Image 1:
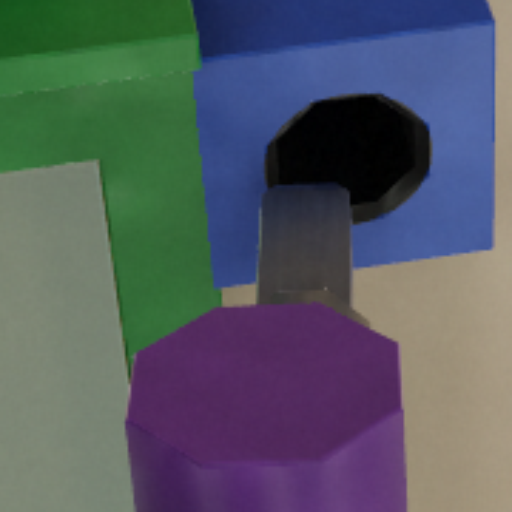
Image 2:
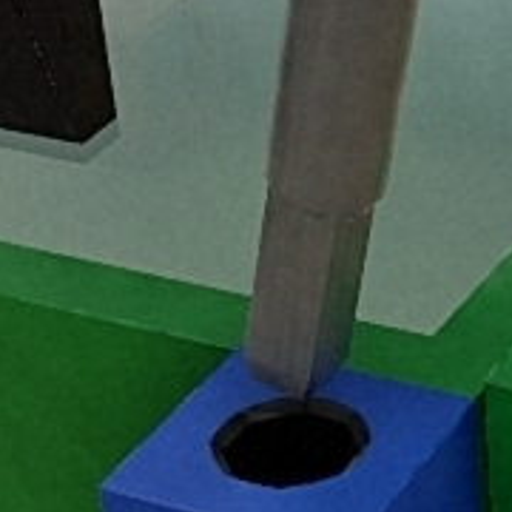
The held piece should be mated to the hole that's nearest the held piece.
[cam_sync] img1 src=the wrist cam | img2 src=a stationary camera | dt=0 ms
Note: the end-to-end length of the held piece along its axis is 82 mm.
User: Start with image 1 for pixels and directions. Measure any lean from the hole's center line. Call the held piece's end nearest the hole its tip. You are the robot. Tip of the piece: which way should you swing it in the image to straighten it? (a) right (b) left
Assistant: b

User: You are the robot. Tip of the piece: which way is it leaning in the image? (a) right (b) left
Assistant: a

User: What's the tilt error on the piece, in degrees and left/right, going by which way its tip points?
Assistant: 7.1° right

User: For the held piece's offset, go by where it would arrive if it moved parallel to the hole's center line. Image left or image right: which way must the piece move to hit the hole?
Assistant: Image right

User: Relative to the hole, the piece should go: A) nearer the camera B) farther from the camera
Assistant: A

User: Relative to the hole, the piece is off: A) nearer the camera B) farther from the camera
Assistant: B

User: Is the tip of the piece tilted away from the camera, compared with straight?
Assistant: Yes

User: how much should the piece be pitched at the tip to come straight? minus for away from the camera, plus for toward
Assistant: +11.5°

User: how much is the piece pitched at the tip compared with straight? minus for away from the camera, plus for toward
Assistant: -11.5°
